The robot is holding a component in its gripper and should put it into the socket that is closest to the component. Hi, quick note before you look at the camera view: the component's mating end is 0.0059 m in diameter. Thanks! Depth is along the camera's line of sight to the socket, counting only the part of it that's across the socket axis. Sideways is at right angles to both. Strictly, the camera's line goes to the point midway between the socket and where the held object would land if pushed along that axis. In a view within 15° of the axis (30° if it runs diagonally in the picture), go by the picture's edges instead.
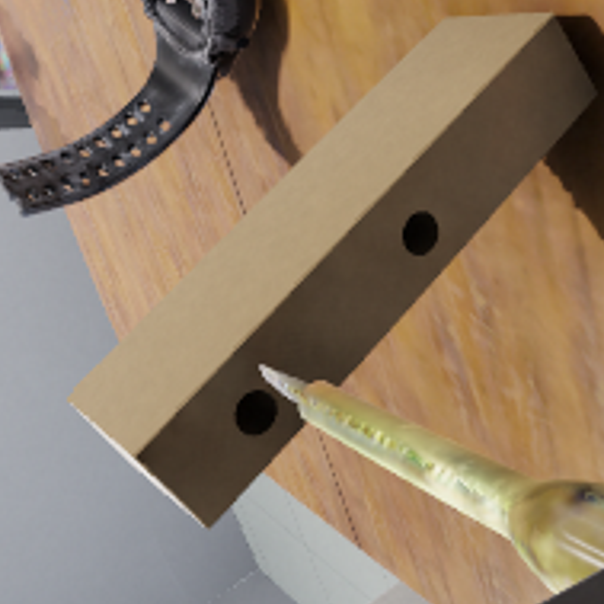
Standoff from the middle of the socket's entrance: 3.2 mm
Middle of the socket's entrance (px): [256, 412]

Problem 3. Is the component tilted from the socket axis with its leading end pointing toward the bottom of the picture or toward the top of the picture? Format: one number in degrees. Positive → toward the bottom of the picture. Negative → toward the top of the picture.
-1
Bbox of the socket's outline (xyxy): [234, 389, 277, 435]
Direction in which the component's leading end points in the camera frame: [-0.55, -0.11, 0.83]

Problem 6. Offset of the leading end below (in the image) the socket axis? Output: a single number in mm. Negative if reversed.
-5.8
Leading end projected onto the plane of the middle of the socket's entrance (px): [253, 367]
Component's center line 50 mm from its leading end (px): [481, 487]

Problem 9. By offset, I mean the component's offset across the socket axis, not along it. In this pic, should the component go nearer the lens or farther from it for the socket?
Farther
